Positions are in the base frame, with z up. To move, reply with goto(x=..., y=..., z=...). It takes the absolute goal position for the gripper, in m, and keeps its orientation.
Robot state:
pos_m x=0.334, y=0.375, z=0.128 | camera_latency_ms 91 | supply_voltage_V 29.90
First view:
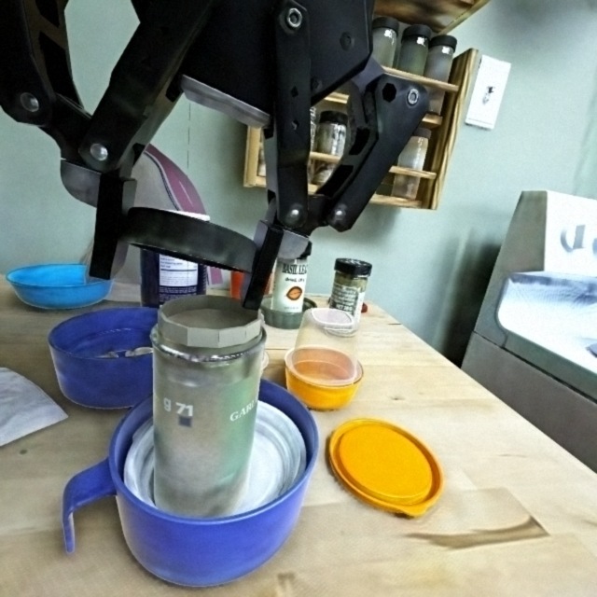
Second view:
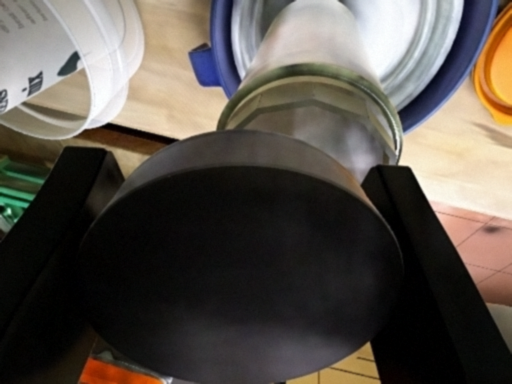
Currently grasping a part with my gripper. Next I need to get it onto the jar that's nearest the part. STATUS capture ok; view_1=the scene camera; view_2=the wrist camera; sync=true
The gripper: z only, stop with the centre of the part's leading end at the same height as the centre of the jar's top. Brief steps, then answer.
Now at x=0.334, y=0.375, z=0.128
Move by x=0.000, y=0.000, z=-0.022
x: 0.334 + 0.000 = 0.334
y: 0.375 + 0.000 = 0.375
z: 0.128 - 0.022 = 0.106
=> goto(x=0.334, y=0.375, z=0.106)
